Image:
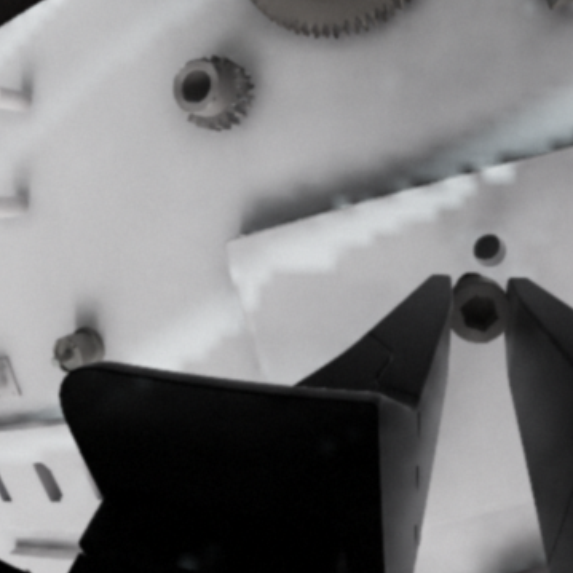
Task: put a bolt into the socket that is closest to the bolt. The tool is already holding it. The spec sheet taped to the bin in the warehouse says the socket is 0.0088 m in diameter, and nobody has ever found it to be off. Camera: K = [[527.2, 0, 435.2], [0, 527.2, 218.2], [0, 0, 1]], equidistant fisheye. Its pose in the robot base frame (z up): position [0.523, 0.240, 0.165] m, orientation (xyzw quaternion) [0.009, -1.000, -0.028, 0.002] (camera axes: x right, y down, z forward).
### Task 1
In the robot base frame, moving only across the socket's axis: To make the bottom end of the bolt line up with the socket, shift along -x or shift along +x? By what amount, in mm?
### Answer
-x, 6 mm

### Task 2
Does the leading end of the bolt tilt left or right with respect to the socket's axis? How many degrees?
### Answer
Right, 1°

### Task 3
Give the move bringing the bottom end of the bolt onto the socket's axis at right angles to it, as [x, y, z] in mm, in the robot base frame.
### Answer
[-6.0, -8.0, 0.0]

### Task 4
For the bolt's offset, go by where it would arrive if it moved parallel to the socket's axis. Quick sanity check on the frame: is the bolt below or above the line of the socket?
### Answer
Below

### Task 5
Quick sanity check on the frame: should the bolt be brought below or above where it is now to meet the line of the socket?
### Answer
Above

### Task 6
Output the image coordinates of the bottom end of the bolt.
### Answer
(471, 288)

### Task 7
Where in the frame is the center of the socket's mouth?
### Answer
(489, 250)

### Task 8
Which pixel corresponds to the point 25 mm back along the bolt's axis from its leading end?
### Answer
(478, 309)

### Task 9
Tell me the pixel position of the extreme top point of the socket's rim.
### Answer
(490, 234)

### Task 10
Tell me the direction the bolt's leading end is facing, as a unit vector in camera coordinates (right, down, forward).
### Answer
[0.01, -0.04, 1.00]

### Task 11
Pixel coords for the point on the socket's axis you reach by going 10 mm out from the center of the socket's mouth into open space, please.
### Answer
(493, 254)

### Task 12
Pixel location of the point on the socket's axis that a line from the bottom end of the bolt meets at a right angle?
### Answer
(496, 257)

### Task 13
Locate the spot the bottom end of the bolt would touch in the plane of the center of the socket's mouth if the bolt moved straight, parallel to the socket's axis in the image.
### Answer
(467, 278)
